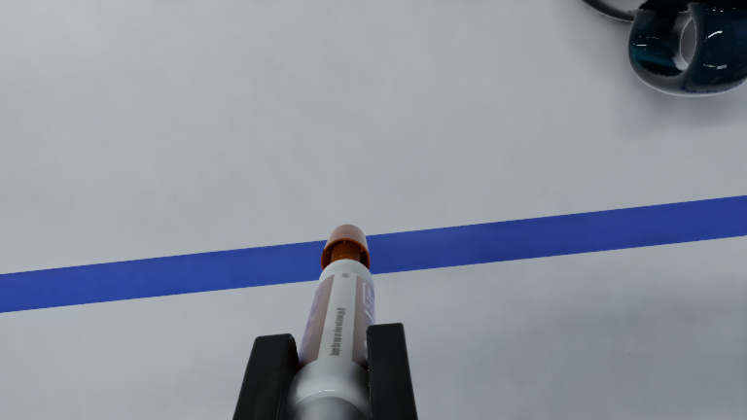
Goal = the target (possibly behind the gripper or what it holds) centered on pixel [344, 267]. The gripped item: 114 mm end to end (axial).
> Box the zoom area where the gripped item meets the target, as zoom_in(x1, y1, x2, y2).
zoom_in(270, 190, 450, 370)
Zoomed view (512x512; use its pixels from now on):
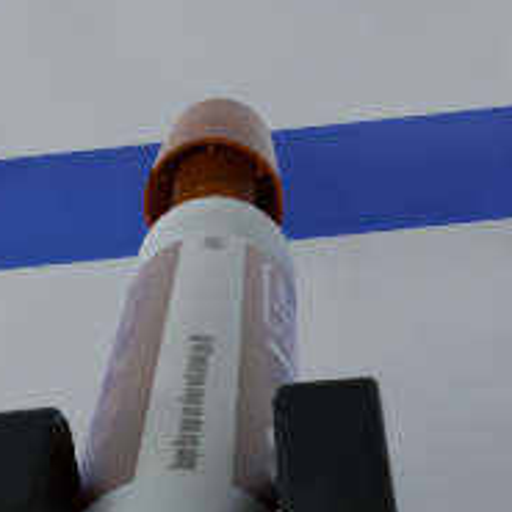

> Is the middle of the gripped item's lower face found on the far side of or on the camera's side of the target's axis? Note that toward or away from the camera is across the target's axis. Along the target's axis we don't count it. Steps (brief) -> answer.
Leading end at (215, 272), target at (211, 219)
Gap along the axis ≈ 25.2 mm
Pushed straight on, it lands at (224, 193)
Its miss has a component of 27.8 px towards the camera
Scale that way ≈ 7.41 px/mm
Offset = 27.8 / 7.41 = 3.8 mm
So: Camera's side

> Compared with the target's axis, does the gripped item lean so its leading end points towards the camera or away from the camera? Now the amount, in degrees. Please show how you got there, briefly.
If it were straight, the gripped item would be seen about 23° from end-on
It's seen about 15° from end-on
Its back end leans 23 - 15 = 8° towards the camera, so its leading end points away from the camera
So: 8° away
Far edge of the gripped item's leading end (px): (206, 347)
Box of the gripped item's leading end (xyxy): [136, 195, 294, 348]
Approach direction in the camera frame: [0.00, -0.28, 0.96]
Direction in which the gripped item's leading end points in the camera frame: [-0.02, -0.14, 0.99]
